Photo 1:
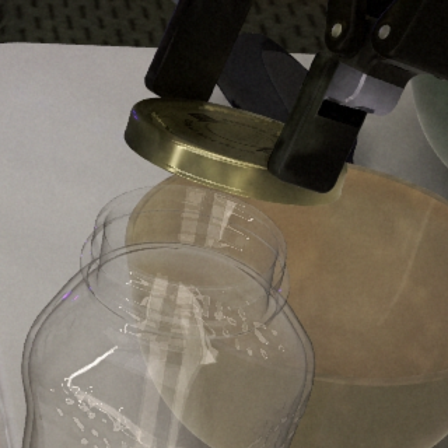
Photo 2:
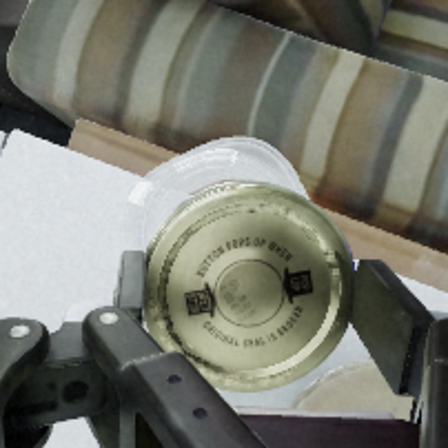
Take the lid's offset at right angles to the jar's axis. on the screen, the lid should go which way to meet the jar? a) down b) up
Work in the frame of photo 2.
b
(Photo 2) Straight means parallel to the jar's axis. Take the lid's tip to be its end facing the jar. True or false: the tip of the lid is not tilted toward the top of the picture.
False
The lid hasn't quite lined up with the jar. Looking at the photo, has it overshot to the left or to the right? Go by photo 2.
It has overshot to the right.
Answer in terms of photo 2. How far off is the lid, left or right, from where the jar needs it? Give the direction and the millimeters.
9.0 mm right
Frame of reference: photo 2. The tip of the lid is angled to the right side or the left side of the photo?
It is angled to the left side.
